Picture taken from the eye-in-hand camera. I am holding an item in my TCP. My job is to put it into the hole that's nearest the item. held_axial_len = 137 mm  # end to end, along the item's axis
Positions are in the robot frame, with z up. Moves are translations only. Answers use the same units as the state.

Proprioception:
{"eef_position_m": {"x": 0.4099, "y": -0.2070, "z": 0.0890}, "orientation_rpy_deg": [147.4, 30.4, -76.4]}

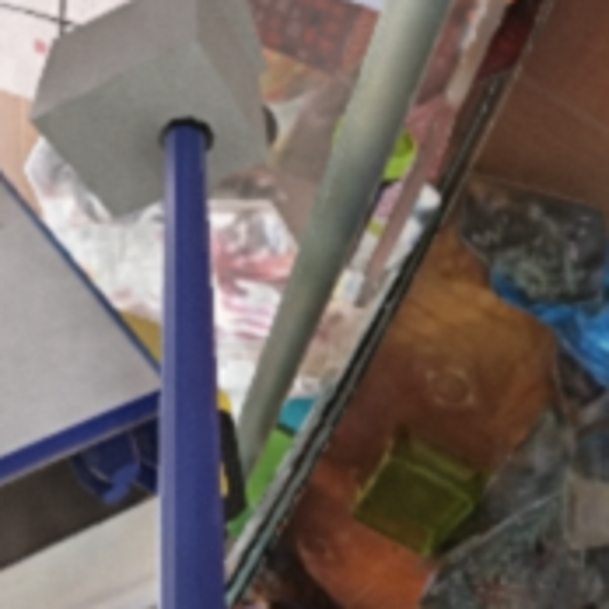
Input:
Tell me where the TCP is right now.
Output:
{"x": 0.4099, "y": -0.2070, "z": 0.0890}
